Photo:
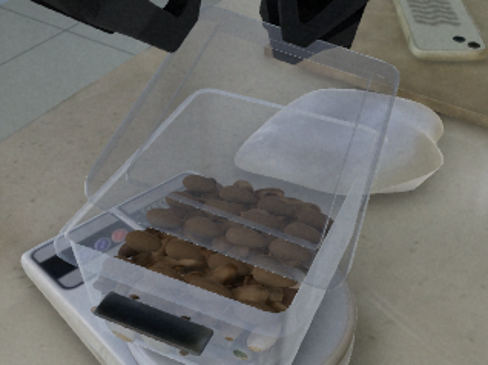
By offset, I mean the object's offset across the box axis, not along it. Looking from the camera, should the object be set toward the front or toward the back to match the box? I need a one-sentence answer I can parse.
It should be set toward the front.

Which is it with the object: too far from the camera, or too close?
Too far from the camera, 10.2 mm.

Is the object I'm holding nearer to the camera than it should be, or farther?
It's farther than it should be.

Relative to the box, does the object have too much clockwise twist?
No.

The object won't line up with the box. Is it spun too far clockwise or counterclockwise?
It's spun 7.2° too far counterclockwise.

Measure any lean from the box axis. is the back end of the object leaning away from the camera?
no

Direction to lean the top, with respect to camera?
Away from the camera.

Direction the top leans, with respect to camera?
Toward the camera.

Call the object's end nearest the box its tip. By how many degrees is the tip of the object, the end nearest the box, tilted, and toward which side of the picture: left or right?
8.9° to the left

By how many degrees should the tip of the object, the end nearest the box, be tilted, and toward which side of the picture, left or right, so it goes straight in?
8.9° to the right

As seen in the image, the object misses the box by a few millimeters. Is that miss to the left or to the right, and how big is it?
To the right, 11.5 mm

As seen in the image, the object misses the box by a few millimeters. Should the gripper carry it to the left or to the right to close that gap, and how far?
To the left, 11.5 mm
